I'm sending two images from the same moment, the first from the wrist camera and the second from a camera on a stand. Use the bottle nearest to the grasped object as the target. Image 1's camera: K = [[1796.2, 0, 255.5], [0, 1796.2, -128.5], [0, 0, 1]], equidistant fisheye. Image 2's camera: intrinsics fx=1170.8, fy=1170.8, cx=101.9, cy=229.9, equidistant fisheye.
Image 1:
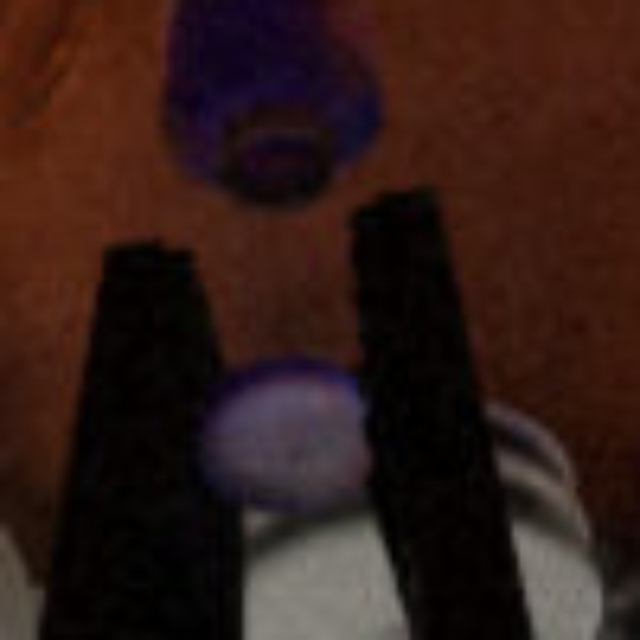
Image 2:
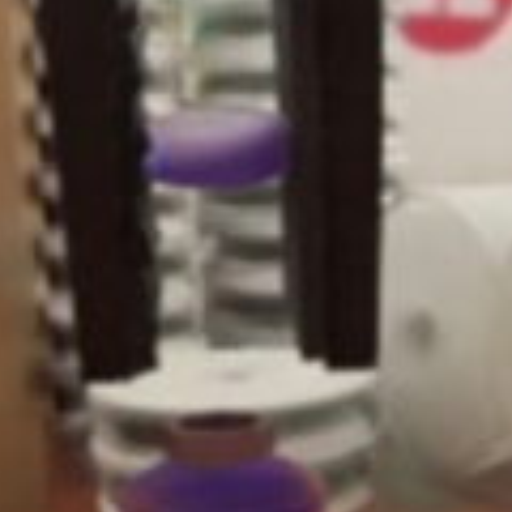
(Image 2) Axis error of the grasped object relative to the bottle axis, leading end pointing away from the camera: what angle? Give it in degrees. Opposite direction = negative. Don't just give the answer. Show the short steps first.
If it were straight, the grasped object would be seen about 88° from end-on
It's seen about 75° from end-on
Its rear end leans 88 - 75 = 13° toward the camera, so its leading end points away from the camera
Answer: 13
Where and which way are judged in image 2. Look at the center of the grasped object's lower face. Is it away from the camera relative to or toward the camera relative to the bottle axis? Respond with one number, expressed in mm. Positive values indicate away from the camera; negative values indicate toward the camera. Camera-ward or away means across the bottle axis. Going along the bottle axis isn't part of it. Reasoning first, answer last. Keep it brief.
Image 2: leading end at [218, 174], bottle at [219, 421]
Image 1: leading end at [289, 414], bottle at [276, 171]
Let g be the gap along the axis, d the offset away from image 2's camera, and s the offset to the right in image 2
s ≈ 1.5 mm
In image 2 it looks 30.3 mm out along the axis: 0.97 g + 0.24 d = 30.3
In image 1 it looks 24.5 mm out along the axis: 0.66 g + 0.74 d + 0.11 s = 24.5
Solving: g = 29.6 mm, d = 6.4 mm
Answer: 6.4
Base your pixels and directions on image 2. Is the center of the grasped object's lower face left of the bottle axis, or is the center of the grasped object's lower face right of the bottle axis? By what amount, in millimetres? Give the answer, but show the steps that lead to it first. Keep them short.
Leading end at [218, 174], bottle at [219, 421]
Gap along the axis ≈ 29.7 mm
Pushed straight on, it lands at [230, 408]
Its miss has a component of 12.3 px right
Scale that way ≈ 8.05 px/mm
Offset = 12.3 / 8.05 = 1.5 mm
Answer: 1.5 mm right
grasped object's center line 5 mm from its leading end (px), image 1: [289, 445]
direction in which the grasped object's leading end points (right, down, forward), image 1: [0.01, -0.33, 0.94]
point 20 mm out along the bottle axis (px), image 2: [211, 258]
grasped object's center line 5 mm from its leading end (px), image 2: [216, 135]
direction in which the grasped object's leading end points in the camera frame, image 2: [0.08, 0.95, 0.30]
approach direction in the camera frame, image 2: [0.06, 1.00, 0.08]
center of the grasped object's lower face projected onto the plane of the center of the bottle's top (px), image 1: [274, 215]
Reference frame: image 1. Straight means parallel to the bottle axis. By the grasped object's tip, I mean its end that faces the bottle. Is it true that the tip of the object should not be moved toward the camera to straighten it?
No
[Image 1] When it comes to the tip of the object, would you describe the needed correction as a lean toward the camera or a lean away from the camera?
Toward
